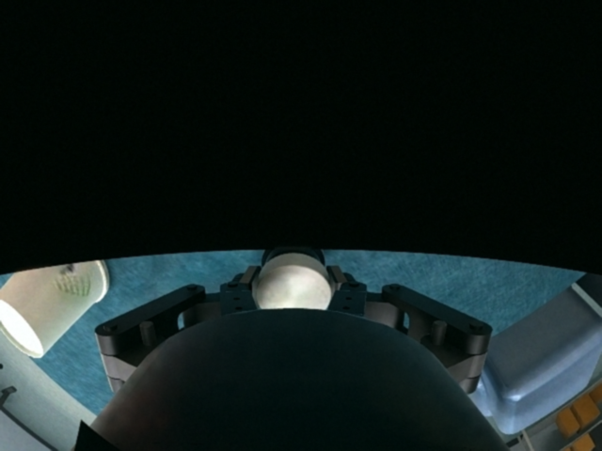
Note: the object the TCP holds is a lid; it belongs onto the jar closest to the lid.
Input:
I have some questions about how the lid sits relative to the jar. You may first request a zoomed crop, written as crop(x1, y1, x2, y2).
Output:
crop(220, 210, 350, 340)
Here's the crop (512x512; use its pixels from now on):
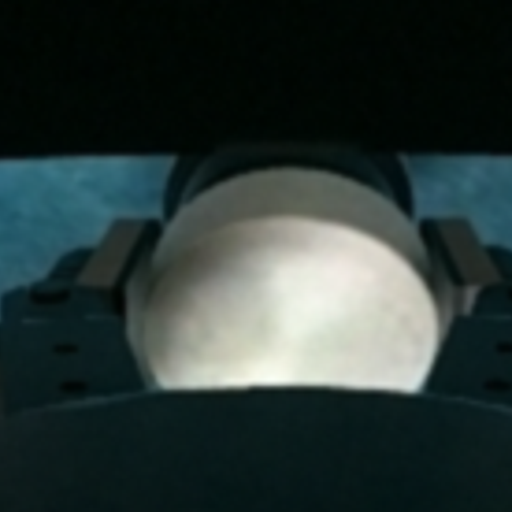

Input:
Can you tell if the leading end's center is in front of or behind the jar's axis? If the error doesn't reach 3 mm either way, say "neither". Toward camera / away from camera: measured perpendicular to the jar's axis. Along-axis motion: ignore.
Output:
neither
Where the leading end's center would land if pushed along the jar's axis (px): (291, 251)
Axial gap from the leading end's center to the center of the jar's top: 8.8 mm

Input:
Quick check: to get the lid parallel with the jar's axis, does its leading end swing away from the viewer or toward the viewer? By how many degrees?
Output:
1.0 degrees away
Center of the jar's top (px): (287, 261)
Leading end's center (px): (290, 285)
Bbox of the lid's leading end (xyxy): [150, 166, 431, 389]
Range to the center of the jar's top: 17.7 cm
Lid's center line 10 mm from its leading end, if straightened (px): (290, 329)

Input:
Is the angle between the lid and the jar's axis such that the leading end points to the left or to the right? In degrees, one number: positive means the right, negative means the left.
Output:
-0.5
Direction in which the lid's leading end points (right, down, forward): [-0.02, -0.44, 0.90]
